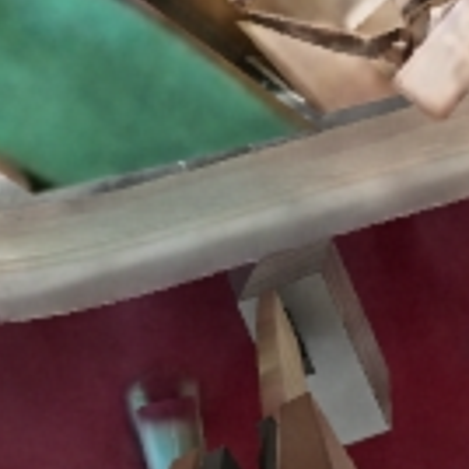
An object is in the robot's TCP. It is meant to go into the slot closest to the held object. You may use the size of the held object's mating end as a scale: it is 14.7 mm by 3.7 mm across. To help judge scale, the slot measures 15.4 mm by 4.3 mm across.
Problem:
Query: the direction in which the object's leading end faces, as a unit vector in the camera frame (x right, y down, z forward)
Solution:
[0.08, -0.22, 0.97]
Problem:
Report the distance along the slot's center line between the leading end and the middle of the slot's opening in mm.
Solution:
2.0 mm
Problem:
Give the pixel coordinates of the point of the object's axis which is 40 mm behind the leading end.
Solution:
(283, 385)
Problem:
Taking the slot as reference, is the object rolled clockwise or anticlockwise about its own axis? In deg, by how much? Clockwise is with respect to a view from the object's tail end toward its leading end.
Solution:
clockwise, 1 deg
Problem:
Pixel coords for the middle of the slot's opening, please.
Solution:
(292, 343)
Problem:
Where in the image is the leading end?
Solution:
(277, 317)
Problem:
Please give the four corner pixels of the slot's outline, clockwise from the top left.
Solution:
(268, 314), (287, 307), (316, 372), (297, 379)
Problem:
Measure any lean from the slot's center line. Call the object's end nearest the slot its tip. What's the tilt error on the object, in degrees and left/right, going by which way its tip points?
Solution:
7° left
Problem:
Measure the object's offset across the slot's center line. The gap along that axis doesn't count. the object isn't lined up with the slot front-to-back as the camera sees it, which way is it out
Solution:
forward, toward the camera
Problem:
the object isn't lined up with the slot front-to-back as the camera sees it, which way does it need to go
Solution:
back, away from the camera
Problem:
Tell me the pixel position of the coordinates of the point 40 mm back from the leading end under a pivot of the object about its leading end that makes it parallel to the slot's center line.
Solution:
(254, 380)
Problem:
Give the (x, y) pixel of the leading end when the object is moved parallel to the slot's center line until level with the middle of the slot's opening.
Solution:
(278, 315)
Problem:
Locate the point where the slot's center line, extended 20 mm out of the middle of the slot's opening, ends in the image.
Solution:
(283, 374)
